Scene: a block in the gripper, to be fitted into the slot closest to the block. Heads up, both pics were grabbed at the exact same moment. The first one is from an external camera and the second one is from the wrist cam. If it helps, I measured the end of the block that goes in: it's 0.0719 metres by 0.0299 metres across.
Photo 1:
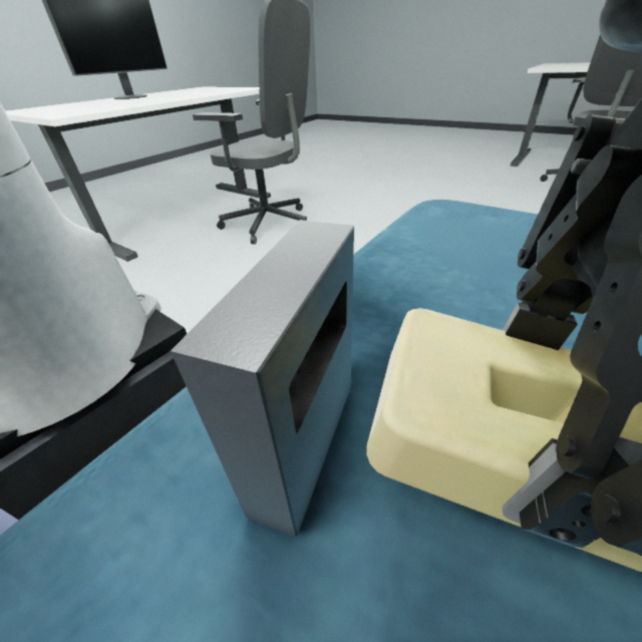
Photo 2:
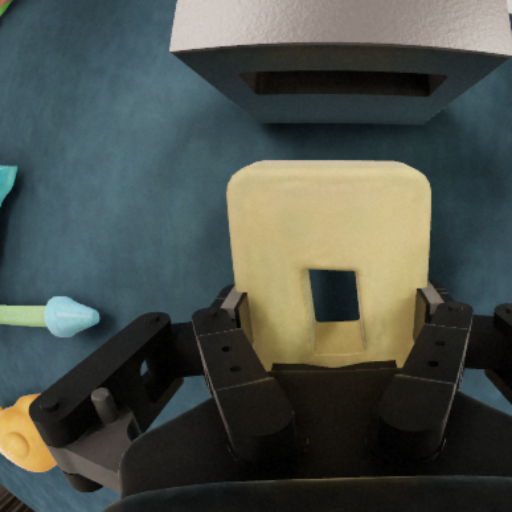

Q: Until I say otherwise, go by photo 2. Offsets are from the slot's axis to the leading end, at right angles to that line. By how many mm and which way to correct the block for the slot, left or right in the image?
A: 4.8 mm right
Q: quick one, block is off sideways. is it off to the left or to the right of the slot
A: to the left
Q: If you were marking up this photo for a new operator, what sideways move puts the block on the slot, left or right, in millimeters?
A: Right, 4.8 mm
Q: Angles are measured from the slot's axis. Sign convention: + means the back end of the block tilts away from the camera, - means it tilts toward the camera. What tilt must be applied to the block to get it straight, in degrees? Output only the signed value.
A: -9
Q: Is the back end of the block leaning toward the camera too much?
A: No
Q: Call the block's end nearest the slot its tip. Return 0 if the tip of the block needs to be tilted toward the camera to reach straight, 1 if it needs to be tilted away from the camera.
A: 1
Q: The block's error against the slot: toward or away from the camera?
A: Away
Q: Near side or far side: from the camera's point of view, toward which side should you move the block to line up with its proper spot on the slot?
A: Near side
